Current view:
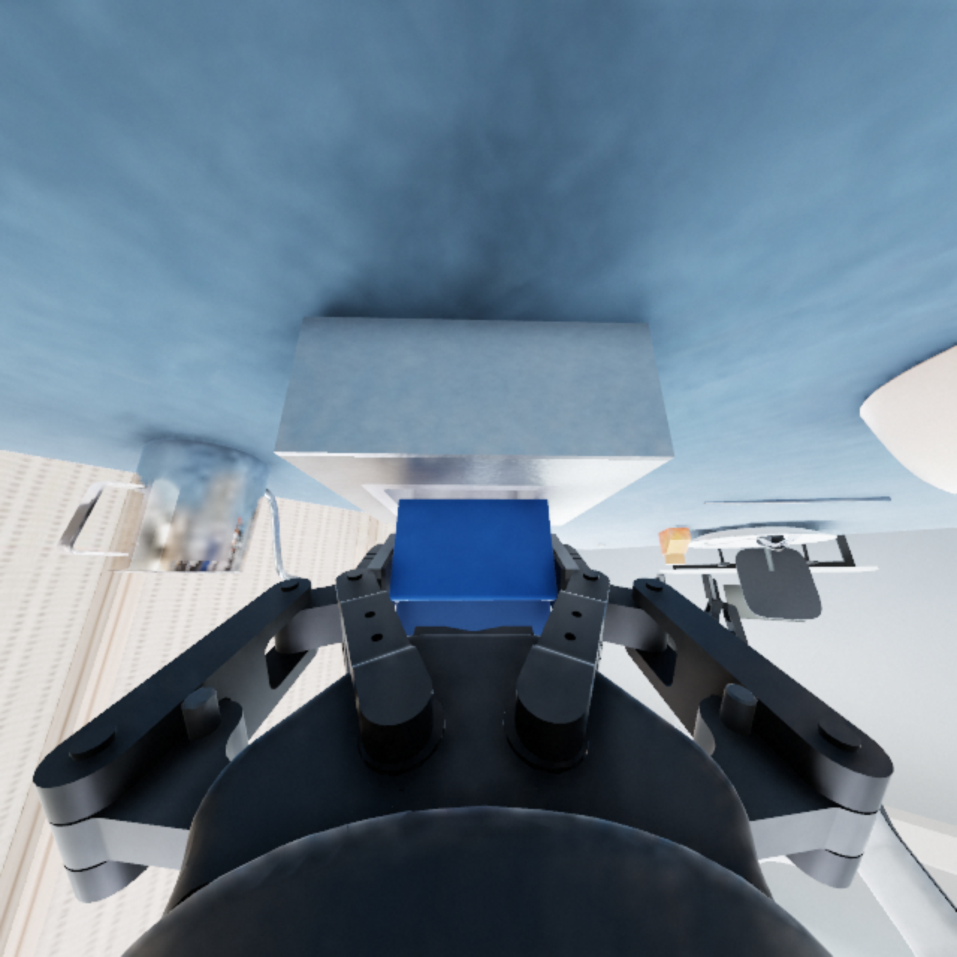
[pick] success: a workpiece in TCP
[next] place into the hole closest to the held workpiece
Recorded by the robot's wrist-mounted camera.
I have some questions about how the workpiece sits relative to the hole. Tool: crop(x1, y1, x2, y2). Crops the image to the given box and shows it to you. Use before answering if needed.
crop(350, 410, 650, 710)
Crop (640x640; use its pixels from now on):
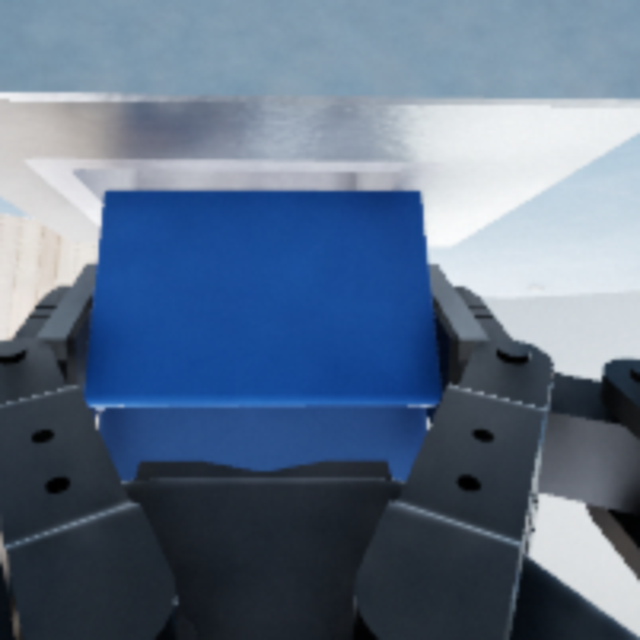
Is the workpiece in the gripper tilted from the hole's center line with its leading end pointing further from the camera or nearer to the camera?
Further
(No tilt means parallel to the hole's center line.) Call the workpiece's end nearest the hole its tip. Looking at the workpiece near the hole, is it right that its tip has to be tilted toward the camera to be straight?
Yes
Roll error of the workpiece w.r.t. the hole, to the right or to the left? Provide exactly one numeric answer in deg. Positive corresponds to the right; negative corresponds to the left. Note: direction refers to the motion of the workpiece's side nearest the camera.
0
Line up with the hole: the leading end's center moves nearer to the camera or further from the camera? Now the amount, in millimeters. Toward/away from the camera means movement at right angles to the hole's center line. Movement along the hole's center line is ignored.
Can't tell exactly from this view: somewhere between 13 mm nearer and 1 mm further. I'd look again from closer, or from another side.
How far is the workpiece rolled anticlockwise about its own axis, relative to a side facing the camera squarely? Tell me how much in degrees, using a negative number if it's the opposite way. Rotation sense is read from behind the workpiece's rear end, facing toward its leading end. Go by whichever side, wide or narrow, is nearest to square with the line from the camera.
0
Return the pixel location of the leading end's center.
(262, 233)
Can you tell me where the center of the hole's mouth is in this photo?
(241, 207)
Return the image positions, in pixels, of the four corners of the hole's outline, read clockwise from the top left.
(68, 168), (405, 172), (357, 233), (129, 231)
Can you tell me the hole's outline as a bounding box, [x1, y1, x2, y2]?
[68, 168, 405, 233]
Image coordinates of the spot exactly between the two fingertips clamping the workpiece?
(262, 306)
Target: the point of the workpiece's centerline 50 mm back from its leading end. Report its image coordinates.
(262, 465)
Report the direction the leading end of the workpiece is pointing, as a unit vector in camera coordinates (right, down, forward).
[-0.01, -0.92, 0.40]
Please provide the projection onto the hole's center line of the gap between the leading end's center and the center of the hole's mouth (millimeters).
5 mm
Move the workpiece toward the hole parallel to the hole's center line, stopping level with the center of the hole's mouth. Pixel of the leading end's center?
(262, 211)
